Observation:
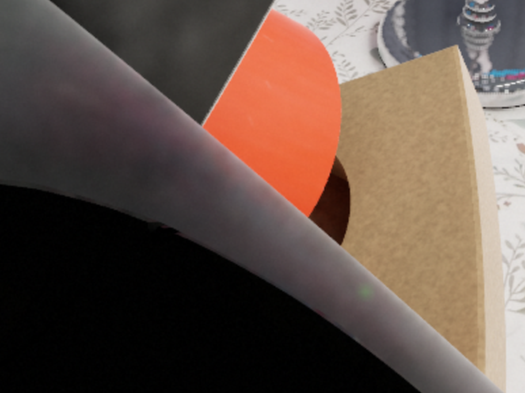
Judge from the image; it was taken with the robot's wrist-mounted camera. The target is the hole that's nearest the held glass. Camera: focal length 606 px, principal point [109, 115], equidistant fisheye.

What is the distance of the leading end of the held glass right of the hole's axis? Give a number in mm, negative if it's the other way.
+19.0

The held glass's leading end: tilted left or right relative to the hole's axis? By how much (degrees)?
22° right

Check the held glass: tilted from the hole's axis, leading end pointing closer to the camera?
No
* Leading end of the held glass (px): [233, 144]
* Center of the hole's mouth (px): [230, 232]

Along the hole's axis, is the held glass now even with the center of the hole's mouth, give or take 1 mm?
No
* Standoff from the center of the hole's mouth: 26.6 mm
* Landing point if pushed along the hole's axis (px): [275, 195]
